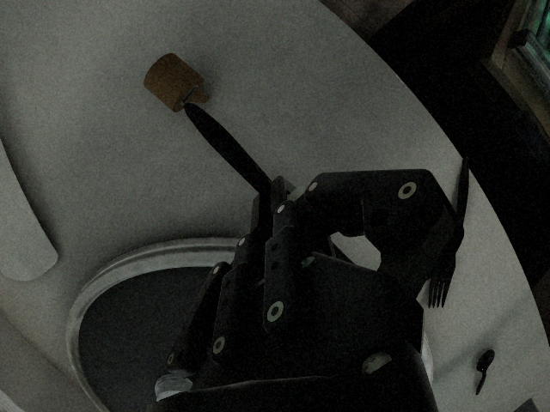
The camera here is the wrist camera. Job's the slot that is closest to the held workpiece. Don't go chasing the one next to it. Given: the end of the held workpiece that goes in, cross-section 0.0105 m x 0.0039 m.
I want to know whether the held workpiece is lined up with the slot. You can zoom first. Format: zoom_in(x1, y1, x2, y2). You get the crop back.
zoom_in(150, 60, 250, 160)
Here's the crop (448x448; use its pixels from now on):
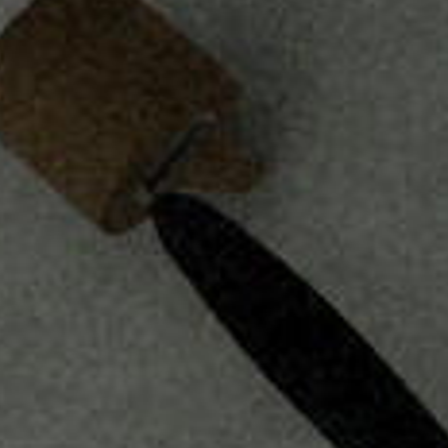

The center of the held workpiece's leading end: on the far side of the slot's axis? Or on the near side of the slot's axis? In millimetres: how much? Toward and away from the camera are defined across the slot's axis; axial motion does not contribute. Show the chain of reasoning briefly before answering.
Leading end at [156, 198], slot at [173, 157]
Gap along the axis ≈ 3.5 mm
Pushed straight in, it lands at [137, 182]
Its miss has a component of 10.0 px to the near side
Scale that way ≈ 2.33 px/mm
Offset = 10.0 / 2.33 = 4.3 mm
=> near side, 4.3 mm

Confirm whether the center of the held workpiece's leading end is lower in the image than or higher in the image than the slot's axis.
lower
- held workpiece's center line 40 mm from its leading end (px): [368, 411]
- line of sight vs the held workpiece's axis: 73°
